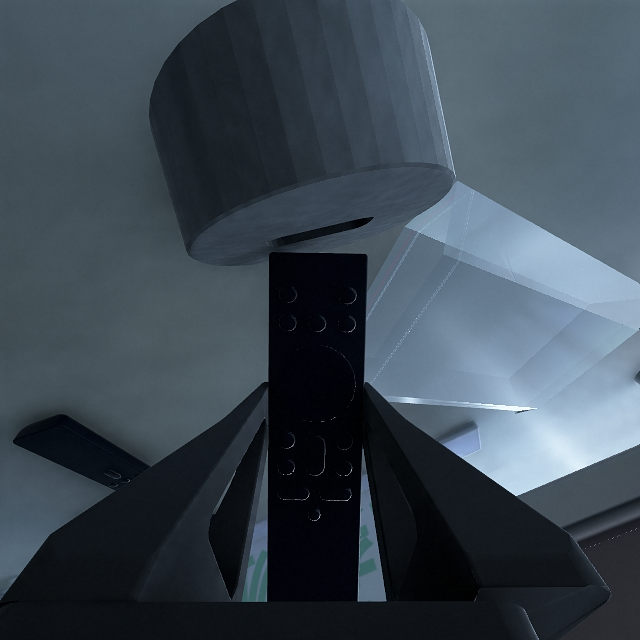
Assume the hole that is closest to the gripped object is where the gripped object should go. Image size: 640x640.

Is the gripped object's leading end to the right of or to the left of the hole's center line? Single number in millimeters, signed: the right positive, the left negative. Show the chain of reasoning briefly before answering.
Leading end at (318, 254), hole at (319, 232)
Gap along the axis ≈ 6.4 mm
Pushed straight in, it lands at (314, 238)
Its miss has a component of 6.5 px to the left
Scale that way ≈ 2.61 px/mm
Offset = 6.5 / 2.61 = 2.5 mm
Answer: -2.5

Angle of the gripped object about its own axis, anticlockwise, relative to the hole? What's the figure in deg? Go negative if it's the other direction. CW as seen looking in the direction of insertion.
+6

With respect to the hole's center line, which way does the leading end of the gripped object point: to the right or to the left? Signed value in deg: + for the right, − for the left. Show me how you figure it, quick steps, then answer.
Leading end at (318, 254)
50 mm back along its center line: (316, 377)
If it were straight, that would be at (348, 373)
The difference has a component of 31.6 px to the left
At about 2.41 px/mm, that's 31.6 / 2.41 = 13.1 mm
Its back end leans asin(13.1 / 50) = 15° that way, so its leading end points to the right
Answer: +15

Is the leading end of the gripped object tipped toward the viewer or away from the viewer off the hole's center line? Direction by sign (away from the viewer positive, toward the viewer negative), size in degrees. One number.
+1

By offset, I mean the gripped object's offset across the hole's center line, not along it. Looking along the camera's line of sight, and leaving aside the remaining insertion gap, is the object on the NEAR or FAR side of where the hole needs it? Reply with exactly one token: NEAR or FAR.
FAR

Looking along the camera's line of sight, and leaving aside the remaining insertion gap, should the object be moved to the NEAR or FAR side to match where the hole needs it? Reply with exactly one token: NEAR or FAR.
NEAR
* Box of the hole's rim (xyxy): [266, 216, 374, 246]
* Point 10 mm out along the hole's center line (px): (326, 259)
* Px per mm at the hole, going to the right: 2.7
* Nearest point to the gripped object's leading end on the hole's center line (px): (324, 249)
